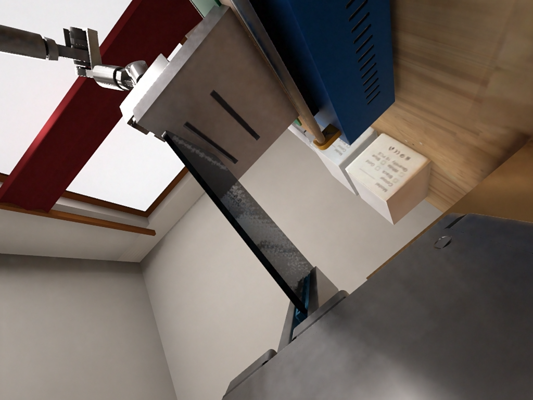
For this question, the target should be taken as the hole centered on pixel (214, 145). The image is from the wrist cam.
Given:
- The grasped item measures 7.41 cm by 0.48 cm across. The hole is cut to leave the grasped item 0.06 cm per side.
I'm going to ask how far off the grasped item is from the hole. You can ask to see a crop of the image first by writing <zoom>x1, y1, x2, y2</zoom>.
<zoom>60, 20, 350, 310</zoom>
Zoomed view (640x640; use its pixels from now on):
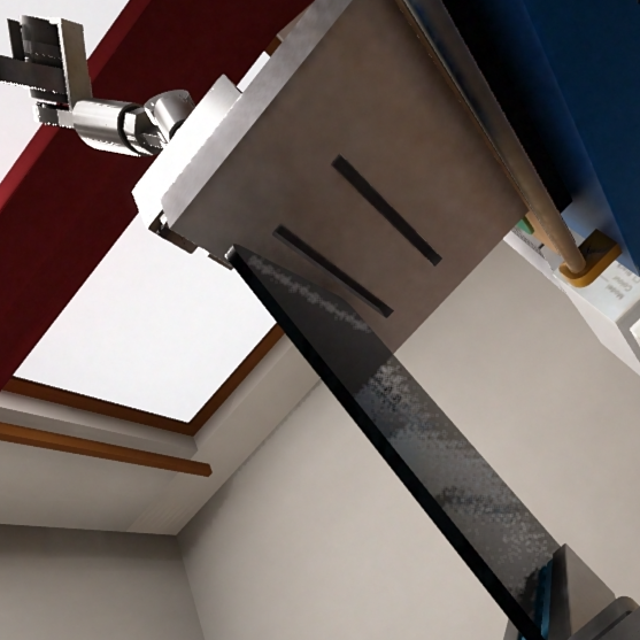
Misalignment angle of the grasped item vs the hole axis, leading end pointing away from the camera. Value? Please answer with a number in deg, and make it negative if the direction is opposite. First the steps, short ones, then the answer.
If it were straight, the grasped item would be seen about 32° from end-on
It's seen about 50° from end-on
Its rear end leans 50 - 32 = 18° away from the camera, so its leading end points toward the camera
So: -18
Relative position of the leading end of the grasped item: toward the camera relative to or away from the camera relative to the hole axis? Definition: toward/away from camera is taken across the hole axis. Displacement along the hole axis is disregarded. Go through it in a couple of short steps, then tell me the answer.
Leading end at (292, 278), hole at (340, 277)
Gap along the axis ≈ 12.8 mm
Pushed straight in, it lands at (283, 263)
Its miss has a component of 41.6 px toward the camera
Scale that way ≈ 1.99 px/mm
Offset = 41.6 / 1.99 = 20.9 mm
So: toward
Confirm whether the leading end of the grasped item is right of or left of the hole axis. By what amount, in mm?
left, 17.8 mm
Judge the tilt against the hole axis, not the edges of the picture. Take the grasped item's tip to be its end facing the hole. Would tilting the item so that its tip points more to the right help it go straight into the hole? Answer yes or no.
yes
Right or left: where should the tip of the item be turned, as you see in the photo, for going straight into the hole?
right
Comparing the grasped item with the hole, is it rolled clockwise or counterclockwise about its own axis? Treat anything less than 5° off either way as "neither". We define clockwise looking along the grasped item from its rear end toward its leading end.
neither
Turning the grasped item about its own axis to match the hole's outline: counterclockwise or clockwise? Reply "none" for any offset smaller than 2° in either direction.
none
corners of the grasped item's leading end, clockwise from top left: (231, 241), (342, 297), (335, 305), (223, 251)
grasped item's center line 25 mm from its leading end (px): (324, 317)
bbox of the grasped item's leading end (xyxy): [223, 241, 342, 305]
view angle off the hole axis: 35°
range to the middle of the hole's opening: 24.5 cm
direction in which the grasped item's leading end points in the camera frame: [-0.63, -0.71, 0.32]
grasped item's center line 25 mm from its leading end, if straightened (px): (311, 309)
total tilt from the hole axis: 19°
